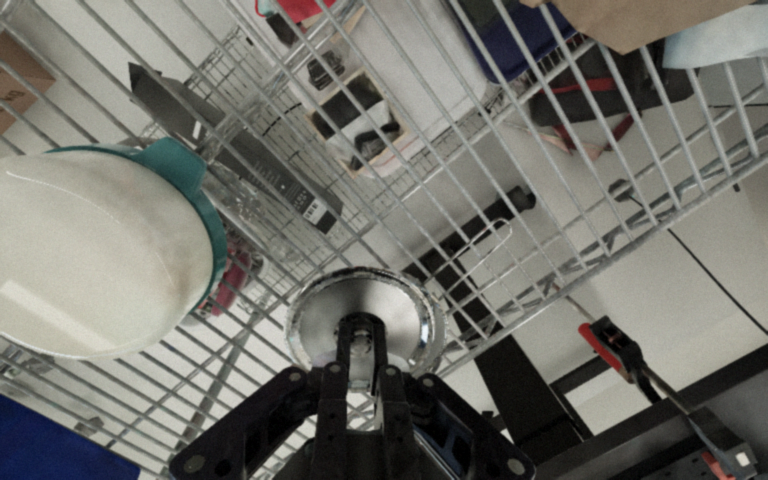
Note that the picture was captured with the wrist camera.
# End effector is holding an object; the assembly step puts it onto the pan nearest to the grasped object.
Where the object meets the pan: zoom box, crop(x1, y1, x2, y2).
crop(220, 160, 520, 460)
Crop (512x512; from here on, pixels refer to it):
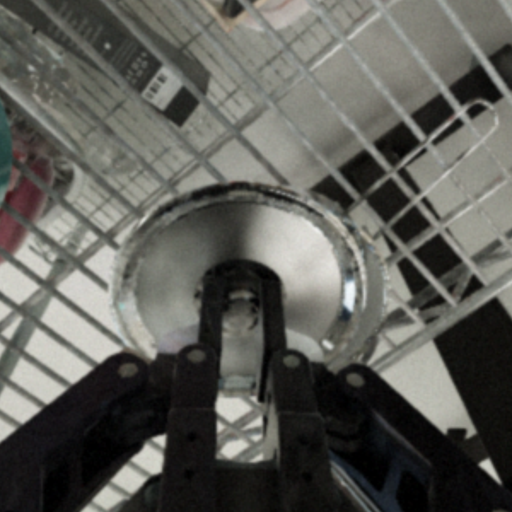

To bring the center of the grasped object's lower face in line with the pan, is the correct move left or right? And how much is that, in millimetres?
right, 15.5 mm

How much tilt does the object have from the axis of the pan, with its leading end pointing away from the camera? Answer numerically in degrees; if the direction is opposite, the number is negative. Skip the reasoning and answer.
1

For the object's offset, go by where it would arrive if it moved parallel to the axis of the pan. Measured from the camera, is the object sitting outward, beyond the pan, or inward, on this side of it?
Inward

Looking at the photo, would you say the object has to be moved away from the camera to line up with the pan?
Yes

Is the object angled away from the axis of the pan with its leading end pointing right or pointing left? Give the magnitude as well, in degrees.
0°
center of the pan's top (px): (278, 304)
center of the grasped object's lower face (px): (240, 292)
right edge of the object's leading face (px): (348, 286)
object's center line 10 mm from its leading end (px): (239, 309)
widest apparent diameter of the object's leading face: 219 px
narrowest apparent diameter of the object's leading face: 183 px
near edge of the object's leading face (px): (234, 194)
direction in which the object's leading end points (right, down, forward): [-0.06, -0.35, 0.94]
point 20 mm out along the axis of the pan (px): (281, 338)
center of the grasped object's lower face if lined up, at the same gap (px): (280, 329)
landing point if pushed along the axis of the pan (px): (240, 269)
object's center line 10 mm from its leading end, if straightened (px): (239, 309)
